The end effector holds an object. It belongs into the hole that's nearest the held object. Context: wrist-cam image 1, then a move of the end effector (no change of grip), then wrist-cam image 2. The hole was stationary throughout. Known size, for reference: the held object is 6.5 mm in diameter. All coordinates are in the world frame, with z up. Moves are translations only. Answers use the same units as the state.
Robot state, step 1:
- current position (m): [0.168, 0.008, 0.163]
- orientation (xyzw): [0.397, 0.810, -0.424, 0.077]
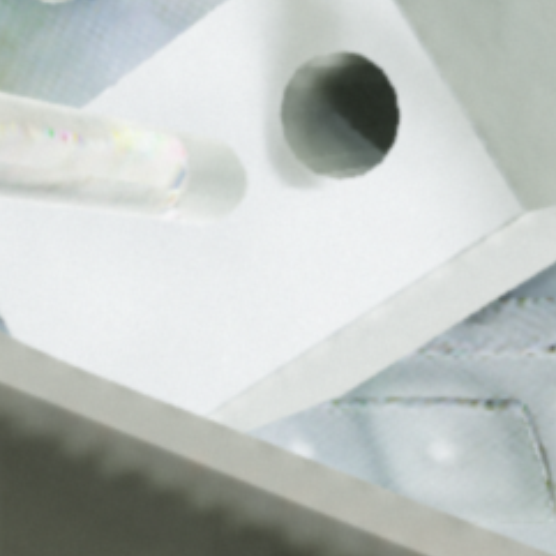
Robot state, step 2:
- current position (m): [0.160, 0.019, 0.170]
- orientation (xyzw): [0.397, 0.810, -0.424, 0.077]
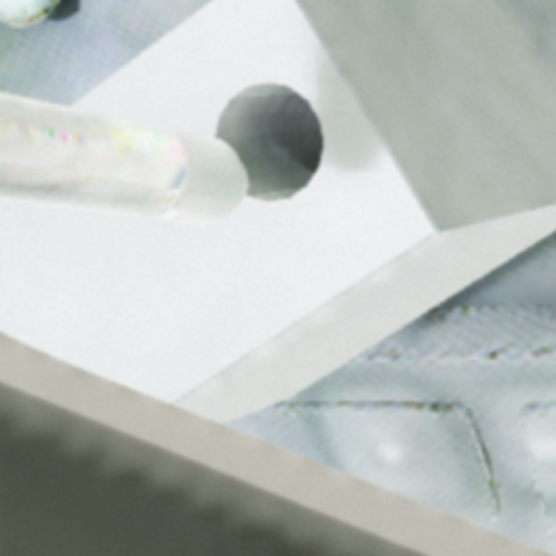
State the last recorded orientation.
[0.397, 0.810, -0.424, 0.077]
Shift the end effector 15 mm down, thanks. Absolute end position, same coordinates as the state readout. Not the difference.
[0.160, 0.019, 0.155]
